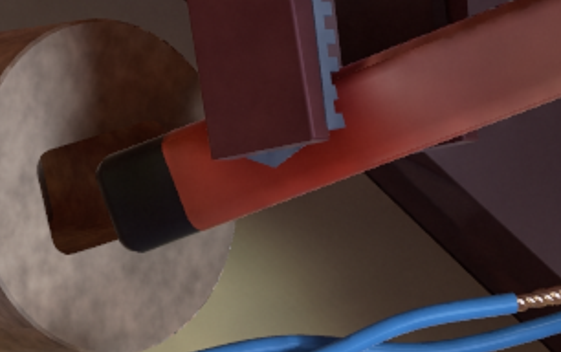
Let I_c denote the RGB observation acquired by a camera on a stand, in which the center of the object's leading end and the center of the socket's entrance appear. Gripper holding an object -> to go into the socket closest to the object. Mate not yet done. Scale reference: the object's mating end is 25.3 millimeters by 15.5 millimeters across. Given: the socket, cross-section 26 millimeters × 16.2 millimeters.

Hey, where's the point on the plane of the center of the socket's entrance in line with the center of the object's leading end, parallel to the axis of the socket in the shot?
x=112, y=198
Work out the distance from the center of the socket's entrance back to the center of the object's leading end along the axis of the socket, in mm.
9.5
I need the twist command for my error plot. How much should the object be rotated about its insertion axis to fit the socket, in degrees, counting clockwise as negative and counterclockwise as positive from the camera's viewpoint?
-2°
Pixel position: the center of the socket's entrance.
x=109, y=186
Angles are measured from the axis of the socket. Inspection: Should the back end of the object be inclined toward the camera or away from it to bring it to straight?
The back end should be inclined 10° toward the camera.
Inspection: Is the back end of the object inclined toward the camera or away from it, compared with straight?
The back end is inclined 10° away from the camera.
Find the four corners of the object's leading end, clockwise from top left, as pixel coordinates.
x=85, y=167, x=181, y=132, x=215, y=221, x=120, y=258
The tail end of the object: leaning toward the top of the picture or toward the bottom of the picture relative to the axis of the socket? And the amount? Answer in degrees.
12° up
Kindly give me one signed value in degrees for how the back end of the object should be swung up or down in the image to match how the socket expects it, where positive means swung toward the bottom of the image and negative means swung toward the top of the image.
+12°
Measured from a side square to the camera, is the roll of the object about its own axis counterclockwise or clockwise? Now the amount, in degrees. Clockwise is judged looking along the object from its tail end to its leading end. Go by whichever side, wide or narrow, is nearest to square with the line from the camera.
0°
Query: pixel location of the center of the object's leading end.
x=151, y=194
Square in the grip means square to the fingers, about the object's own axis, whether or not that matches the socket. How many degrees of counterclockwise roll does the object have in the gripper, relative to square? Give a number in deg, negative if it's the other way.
+13
